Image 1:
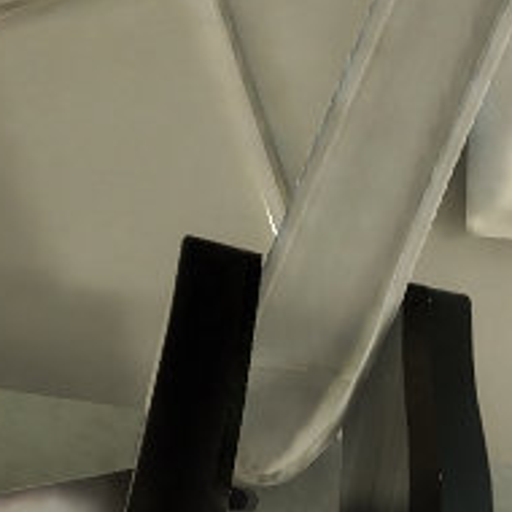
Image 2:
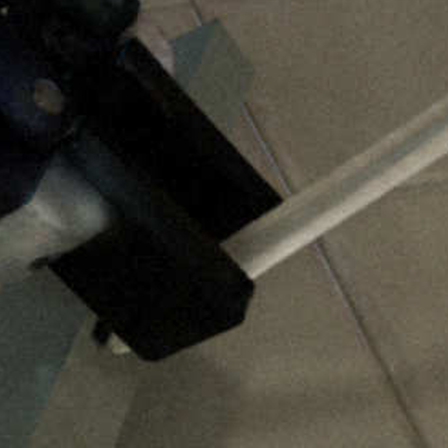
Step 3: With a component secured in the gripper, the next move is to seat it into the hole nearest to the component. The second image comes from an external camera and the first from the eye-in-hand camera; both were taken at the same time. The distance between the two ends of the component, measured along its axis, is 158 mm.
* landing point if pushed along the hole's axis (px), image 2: (99, 346)
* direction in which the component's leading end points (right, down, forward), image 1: [-0.29, 0.59, 0.76]

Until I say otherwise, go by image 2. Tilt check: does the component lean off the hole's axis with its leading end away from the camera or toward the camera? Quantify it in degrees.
away, 8.3°

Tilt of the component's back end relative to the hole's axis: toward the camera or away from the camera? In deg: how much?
toward, 8.3°
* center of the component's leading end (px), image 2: (111, 342)
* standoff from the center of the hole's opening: 2.7 mm
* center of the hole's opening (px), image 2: (111, 311)
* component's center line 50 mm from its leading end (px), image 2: (320, 203)
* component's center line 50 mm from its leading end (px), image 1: (377, 179)
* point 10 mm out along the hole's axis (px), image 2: (155, 297)

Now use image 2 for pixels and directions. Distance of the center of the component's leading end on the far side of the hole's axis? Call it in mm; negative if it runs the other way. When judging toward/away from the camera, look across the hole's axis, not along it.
-6.3
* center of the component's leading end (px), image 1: (257, 479)
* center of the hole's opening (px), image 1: (180, 489)

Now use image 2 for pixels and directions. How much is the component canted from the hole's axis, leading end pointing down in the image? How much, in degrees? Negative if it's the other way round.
+11.6

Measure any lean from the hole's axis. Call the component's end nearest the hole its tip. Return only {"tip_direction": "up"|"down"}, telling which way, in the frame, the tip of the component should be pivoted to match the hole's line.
{"tip_direction": "up"}
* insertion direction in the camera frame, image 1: [-0.28, 0.76, 0.58]
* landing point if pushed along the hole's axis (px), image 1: (252, 495)
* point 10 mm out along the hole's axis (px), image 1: (195, 426)

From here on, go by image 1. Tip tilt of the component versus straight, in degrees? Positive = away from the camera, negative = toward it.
+14.1°

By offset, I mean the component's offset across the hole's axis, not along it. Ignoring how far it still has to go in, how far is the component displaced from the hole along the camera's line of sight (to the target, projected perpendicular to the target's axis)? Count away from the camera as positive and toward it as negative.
+1.7 mm

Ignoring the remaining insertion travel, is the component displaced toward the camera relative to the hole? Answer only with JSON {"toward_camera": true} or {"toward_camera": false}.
{"toward_camera": false}
